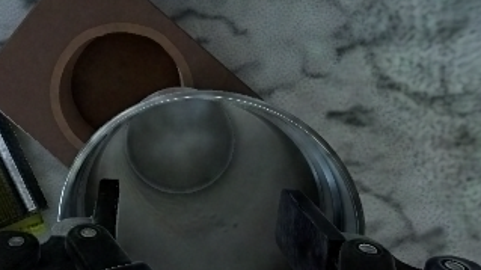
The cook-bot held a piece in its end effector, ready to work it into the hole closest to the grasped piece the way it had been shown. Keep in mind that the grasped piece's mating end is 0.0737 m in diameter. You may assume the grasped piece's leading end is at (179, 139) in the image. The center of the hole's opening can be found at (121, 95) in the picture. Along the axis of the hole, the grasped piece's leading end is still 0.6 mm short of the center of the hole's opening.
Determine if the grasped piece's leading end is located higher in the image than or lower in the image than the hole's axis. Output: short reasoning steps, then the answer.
Leading end at (179, 139), hole at (121, 95)
Gap along the axis ≈ 0.6 mm
Pushed straight in, it lands at (179, 139)
Its miss has a component of 43.2 px toward the bottom of the picture
Scale that way ≈ 1.66 px/mm
Offset = 43.2 / 1.66 = 26.0 mm
So: Lower
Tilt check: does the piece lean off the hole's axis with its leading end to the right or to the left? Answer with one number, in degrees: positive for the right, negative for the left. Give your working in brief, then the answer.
Leading end at (179, 139)
50 mm back along its center line: (187, 167)
If it were straight, that would be at (185, 166)
The difference has a component of 1.2 px to the right
At about 2.11 px/mm, that's 1.2 / 2.11 = 0.6 mm
Its rear end leans asin(0.6 / 50) = 1° that way, so its leading end points to the left
So: -1
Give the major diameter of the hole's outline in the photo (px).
127 px
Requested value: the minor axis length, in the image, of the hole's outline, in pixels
123 px
